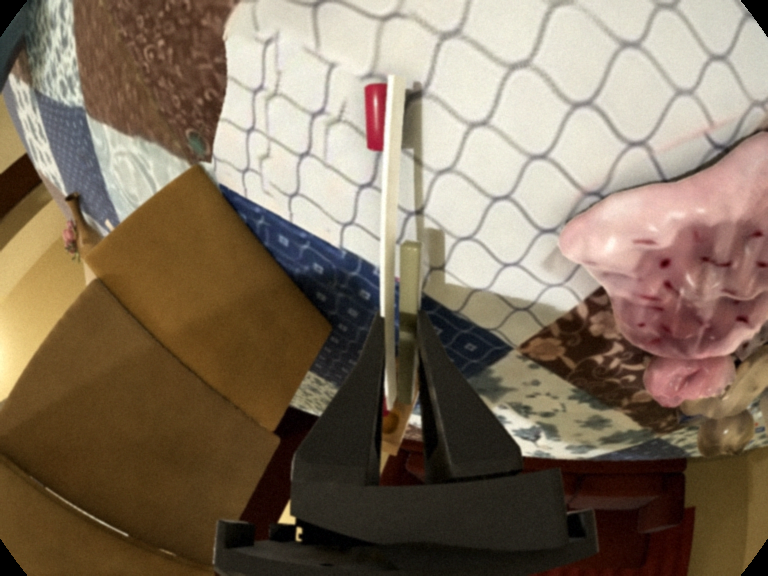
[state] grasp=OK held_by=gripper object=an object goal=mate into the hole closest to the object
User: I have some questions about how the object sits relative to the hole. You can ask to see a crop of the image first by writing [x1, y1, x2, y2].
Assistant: [340, 370, 440, 470]
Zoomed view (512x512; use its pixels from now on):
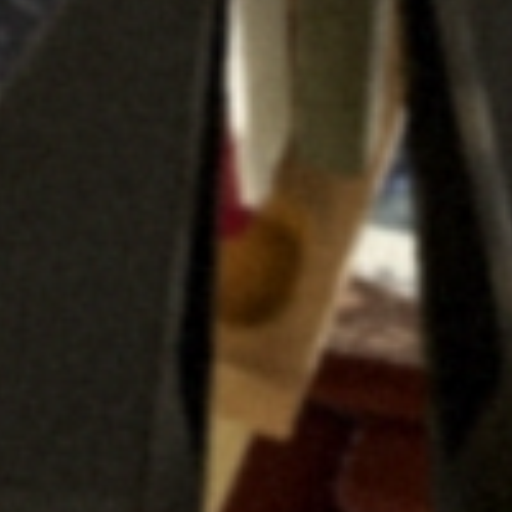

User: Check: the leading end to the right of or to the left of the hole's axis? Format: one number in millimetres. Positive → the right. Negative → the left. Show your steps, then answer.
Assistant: Leading end at [218, 197], hole at [239, 255]
Gap along the axis ≈ 24.3 mm
Pushed straight in, it lands at [217, 258]
Its miss has a component of 21.3 px to the left
Scale that way ≈ 7.68 px/mm
Offset = 21.3 / 7.68 = 2.8 mm
Answer: -2.8
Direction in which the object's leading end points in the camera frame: [0.01, 0.83, 0.56]
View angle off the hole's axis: 18°
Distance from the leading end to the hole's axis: 2.8 mm
